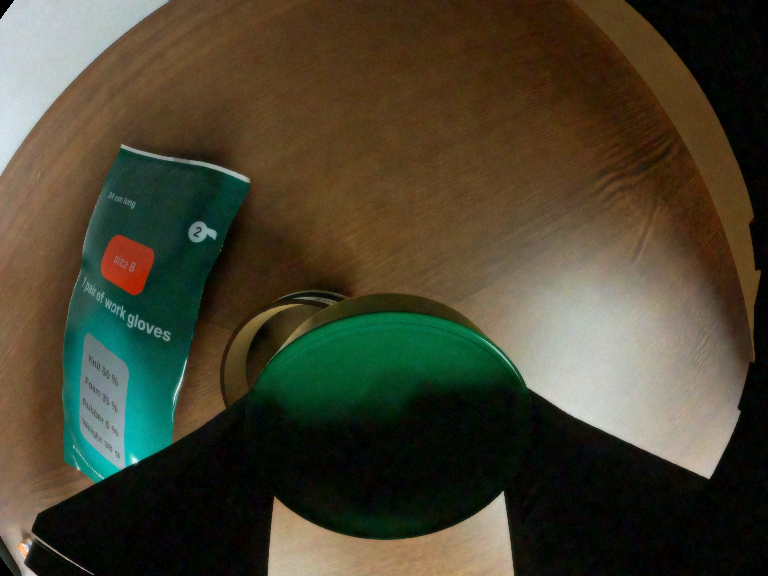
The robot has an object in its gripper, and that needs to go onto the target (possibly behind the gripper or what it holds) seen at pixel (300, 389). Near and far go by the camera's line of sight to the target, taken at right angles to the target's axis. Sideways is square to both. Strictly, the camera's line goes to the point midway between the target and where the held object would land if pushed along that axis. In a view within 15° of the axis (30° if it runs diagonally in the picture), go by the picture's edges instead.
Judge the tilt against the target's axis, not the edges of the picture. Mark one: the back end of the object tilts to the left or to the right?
right
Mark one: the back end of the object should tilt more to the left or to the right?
left
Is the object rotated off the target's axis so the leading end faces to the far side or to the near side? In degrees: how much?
12° to the near side
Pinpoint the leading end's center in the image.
[387, 410]
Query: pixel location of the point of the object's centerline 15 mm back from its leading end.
[389, 443]
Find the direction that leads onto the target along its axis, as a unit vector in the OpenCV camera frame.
[0.00, 0.04, 1.00]
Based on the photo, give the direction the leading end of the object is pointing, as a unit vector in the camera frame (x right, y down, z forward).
[-0.02, -0.18, 0.98]
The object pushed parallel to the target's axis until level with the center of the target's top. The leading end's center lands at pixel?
[387, 395]
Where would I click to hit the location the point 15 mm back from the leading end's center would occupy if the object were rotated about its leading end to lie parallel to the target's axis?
[388, 431]
